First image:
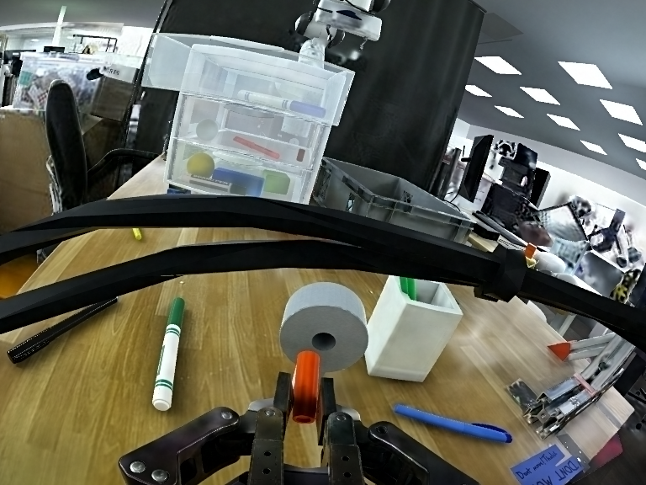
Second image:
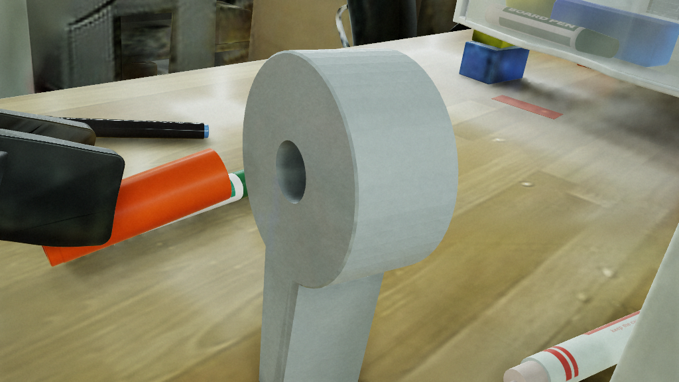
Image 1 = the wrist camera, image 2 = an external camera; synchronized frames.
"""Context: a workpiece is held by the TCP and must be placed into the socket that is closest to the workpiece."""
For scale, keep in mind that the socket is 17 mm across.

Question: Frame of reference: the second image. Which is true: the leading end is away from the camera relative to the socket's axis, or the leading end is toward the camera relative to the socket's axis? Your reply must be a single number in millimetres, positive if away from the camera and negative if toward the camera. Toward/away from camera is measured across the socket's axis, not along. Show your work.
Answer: The second image: leading end at (219, 173), socket at (290, 172)
The first image: leading end at (308, 356), socket at (323, 341)
Let g be the gap along the axis, d the offset away from the second image's camera, and s the offset downward in the second image
s ≈ -2.1 mm
In the second image it looks 18.8 mm out along the axis: 0.89 g + 0.46 d = 18.8
In the first image it looks -9.6 mm across the axis (right is positive): -0.97 d + 0.24 s = -9.6
Solving: g = 16.3 mm, d = 9.4 mm
Final answer: 9.4

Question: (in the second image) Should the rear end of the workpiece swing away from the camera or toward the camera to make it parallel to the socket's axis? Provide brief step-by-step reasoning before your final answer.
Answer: If it were straight, the workpiece would be seen about 69° from end-on
It's seen about 73° from end-on
Its rear end leans 73 - 69 = 4° away from the camera, so its leading end points toward the camera
Final answer: Toward

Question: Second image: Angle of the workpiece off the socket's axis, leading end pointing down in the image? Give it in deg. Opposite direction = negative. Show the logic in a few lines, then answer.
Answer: Leading end at (219, 173)
20 mm back along its center line: (147, 200)
If it were straight, that would be at (143, 183)
The difference has a component of 17.7 px down in the image
At about 3.99 px/mm, that's 17.7 / 3.99 = 4.4 mm
Its rear end leans asin(4.4 / 20) = 13° that way, so its leading end points up in the image
Final answer: -13

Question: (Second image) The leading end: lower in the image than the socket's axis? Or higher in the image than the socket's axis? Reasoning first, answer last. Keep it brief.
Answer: Leading end at (219, 173), socket at (290, 172)
Gap along the axis ≈ 16.3 mm
Pushed straight in, it lands at (274, 166)
Its miss has a component of 7.8 px up in the image
Scale that way ≈ 3.65 px/mm
Offset = 7.8 / 3.65 = 2.1 mm
Final answer: Higher
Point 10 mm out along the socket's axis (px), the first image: (323, 351)
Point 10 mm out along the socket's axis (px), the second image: (256, 176)
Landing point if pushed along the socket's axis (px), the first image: (310, 341)
